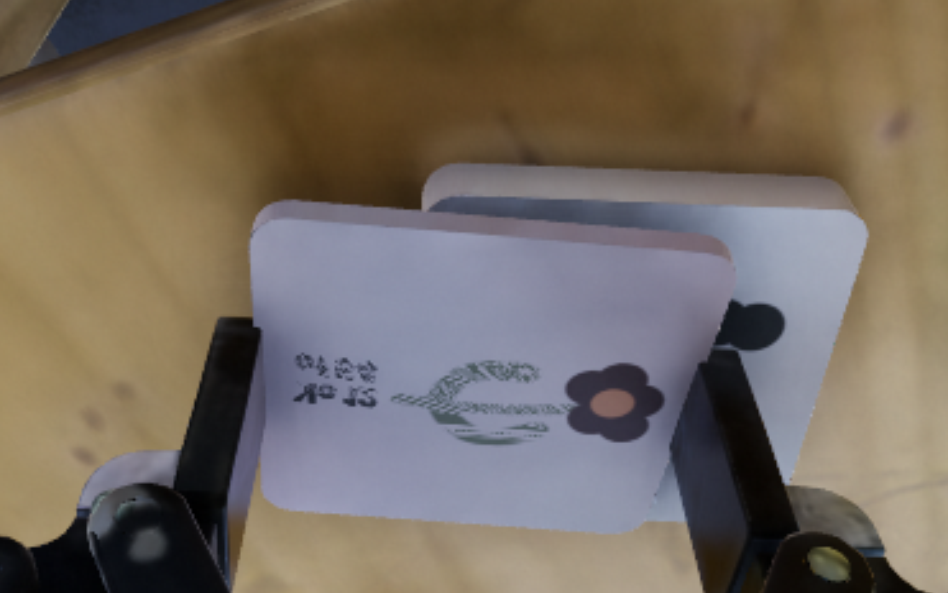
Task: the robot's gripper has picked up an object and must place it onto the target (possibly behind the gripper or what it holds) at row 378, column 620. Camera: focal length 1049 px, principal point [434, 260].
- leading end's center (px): [472, 380]
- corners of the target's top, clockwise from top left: [425, 189], [884, 212], [775, 528], [406, 512]

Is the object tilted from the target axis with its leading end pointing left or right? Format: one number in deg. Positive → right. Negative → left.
3

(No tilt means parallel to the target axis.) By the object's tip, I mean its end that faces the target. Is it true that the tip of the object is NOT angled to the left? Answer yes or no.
yes

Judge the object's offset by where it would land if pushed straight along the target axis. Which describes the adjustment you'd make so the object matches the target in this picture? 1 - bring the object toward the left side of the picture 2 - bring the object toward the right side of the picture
2
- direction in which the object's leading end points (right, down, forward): [0.03, -0.68, 0.74]

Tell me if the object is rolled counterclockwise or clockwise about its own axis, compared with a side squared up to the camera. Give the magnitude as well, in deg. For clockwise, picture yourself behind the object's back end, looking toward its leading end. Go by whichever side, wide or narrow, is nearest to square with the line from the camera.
6° clockwise
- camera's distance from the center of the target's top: 18.4 cm

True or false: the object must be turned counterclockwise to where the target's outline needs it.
True

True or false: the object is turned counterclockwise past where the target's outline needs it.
False
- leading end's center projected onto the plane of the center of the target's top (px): [471, 350]

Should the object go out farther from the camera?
Yes

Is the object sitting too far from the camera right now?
No

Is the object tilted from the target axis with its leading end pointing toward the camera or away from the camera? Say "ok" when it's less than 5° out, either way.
toward

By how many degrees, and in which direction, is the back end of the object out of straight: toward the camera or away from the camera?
8°, away from the camera
